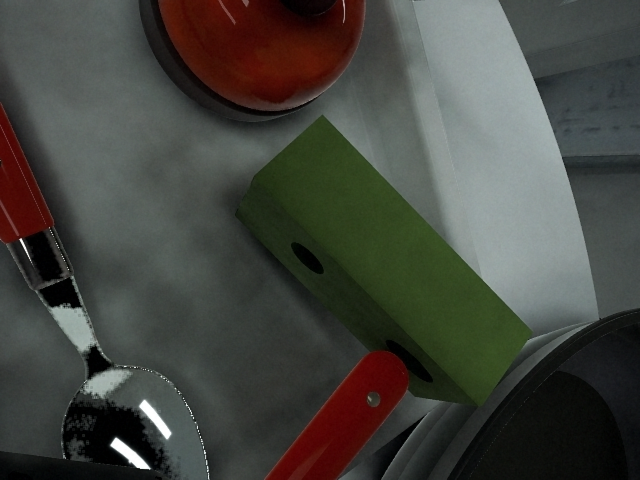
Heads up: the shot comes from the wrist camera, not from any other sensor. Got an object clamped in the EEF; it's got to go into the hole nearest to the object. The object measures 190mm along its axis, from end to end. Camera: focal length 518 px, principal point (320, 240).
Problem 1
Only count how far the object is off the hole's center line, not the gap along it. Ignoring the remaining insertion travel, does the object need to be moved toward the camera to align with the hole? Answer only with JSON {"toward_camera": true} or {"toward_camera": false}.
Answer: {"toward_camera": true}

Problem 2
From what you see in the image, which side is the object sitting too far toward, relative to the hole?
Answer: The left

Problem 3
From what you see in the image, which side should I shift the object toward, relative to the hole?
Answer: The right
